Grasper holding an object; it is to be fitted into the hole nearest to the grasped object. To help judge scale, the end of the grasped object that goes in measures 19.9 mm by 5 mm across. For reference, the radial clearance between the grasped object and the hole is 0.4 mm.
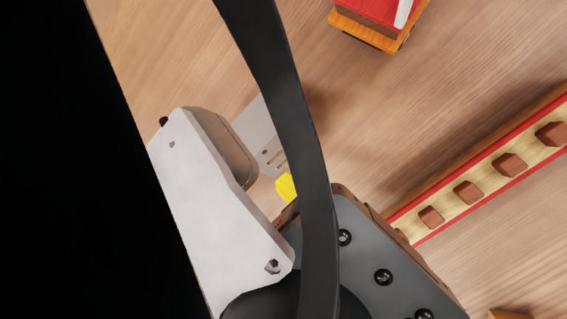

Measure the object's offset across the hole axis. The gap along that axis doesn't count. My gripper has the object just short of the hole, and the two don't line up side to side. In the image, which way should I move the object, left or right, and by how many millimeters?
Right, 4 mm

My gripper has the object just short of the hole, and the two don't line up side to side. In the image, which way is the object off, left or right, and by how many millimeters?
Left, 4 mm

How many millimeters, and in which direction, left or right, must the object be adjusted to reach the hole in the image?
4 mm, right

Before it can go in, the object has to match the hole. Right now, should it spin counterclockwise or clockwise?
counterclockwise

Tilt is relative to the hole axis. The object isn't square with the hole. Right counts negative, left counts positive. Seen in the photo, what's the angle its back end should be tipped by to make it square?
4.7°
